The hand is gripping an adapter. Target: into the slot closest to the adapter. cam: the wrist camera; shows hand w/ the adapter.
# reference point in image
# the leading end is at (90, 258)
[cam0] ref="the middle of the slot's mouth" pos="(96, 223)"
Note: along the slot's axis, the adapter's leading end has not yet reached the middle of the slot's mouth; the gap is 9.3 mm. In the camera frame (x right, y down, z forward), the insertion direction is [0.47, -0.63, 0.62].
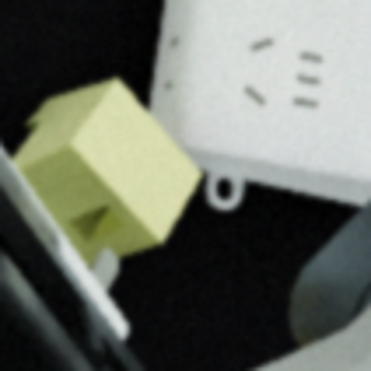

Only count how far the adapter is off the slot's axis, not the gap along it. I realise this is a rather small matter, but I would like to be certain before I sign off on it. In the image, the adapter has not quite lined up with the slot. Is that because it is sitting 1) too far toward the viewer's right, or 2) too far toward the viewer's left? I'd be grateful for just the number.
1

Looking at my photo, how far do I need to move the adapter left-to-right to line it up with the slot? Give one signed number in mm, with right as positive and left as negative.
-3 mm

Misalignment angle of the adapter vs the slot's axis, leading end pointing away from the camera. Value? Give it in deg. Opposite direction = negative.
4

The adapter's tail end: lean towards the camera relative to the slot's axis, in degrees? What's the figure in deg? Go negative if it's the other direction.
4

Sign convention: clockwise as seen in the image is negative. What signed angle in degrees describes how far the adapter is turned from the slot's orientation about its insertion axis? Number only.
-12
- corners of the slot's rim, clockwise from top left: (67, 221), (106, 205), (126, 226), (87, 241)
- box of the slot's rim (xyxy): [67, 205, 126, 241]
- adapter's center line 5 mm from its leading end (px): (82, 273)
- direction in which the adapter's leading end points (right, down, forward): [0.41, -0.61, 0.68]
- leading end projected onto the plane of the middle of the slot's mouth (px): (108, 231)
